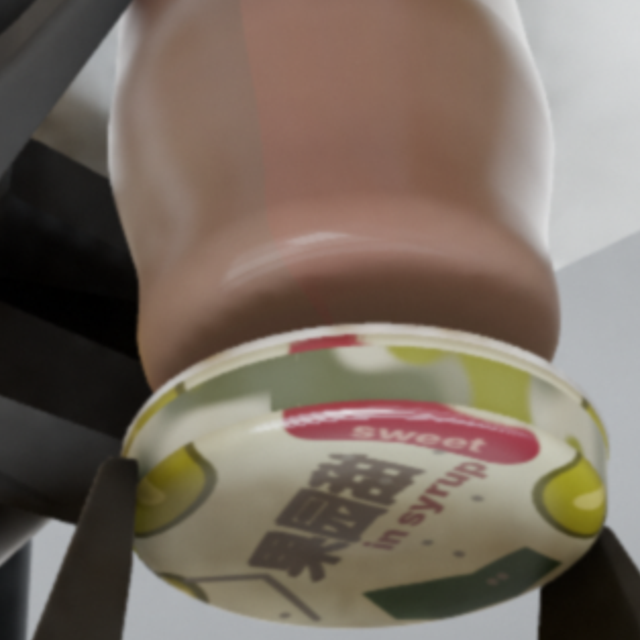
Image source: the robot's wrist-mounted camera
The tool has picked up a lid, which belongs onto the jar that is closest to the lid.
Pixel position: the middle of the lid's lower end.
(370, 466)
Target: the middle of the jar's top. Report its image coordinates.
(358, 372)
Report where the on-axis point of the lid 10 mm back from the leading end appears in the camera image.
(372, 540)
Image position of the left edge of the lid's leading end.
(128, 480)
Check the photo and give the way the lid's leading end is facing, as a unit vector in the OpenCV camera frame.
[-0.07, -0.80, 0.60]
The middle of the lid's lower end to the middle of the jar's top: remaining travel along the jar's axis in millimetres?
10.3 mm
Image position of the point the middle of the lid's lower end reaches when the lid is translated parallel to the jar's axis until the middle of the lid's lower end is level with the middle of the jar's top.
(363, 398)
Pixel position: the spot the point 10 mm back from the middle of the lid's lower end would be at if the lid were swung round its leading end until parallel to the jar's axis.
(377, 539)
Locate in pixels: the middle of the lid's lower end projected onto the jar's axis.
(365, 442)
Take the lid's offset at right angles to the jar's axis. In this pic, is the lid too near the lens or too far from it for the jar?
Too far
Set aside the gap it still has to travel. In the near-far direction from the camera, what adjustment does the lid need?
Move it nearer the camera.
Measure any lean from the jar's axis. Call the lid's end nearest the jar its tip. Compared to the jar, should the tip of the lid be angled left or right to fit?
Left.
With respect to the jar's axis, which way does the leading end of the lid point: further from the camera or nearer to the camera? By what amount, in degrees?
Nearer, 1°
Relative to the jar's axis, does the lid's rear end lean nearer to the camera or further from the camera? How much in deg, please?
Further, 1°
